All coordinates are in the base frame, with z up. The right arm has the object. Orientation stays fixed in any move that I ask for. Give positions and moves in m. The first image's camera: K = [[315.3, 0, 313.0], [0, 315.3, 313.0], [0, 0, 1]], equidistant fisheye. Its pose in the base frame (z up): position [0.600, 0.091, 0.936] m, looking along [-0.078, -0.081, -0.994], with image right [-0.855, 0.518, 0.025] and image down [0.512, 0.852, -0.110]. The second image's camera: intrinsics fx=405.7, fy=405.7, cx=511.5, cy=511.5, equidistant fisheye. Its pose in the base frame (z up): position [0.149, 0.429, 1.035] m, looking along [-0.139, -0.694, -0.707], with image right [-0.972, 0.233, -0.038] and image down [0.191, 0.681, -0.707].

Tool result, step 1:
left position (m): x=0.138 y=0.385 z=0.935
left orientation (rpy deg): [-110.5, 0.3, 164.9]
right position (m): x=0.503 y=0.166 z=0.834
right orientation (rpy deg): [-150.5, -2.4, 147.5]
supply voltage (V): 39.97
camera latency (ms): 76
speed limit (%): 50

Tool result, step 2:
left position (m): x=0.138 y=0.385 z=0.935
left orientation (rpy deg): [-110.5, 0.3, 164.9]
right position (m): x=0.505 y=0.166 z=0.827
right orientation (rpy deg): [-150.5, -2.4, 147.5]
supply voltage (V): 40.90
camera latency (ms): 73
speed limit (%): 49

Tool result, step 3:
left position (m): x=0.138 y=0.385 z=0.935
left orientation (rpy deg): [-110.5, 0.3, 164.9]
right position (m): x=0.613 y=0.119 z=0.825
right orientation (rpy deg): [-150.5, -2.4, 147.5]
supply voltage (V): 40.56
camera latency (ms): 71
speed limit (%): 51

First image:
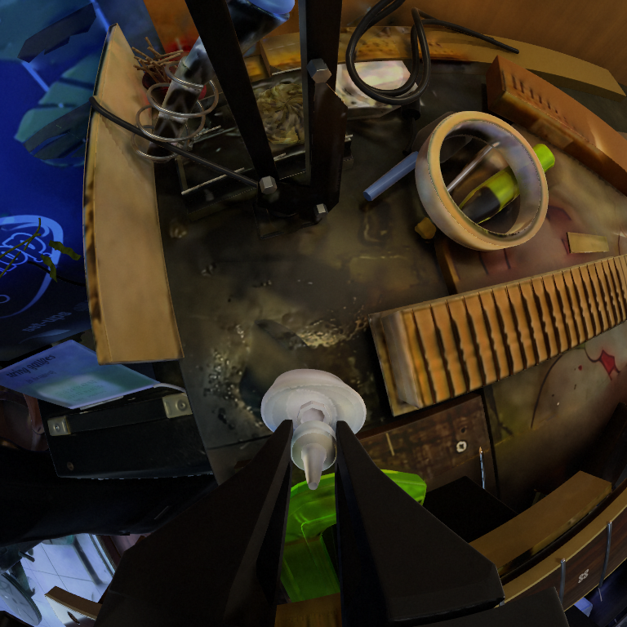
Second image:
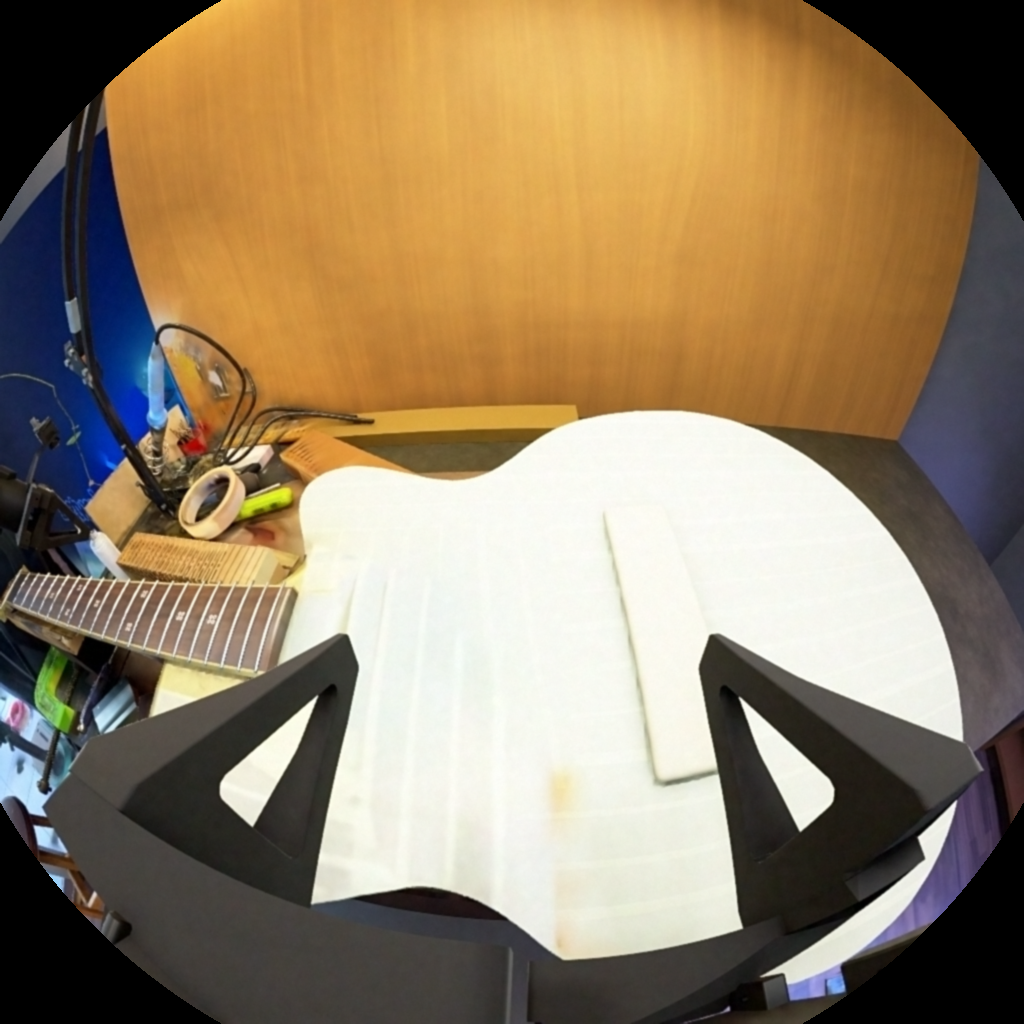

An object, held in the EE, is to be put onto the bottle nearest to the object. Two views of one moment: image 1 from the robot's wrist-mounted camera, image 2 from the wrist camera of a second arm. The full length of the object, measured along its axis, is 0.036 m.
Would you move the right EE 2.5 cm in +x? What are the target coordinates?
x=0.638 y=0.119 z=0.825
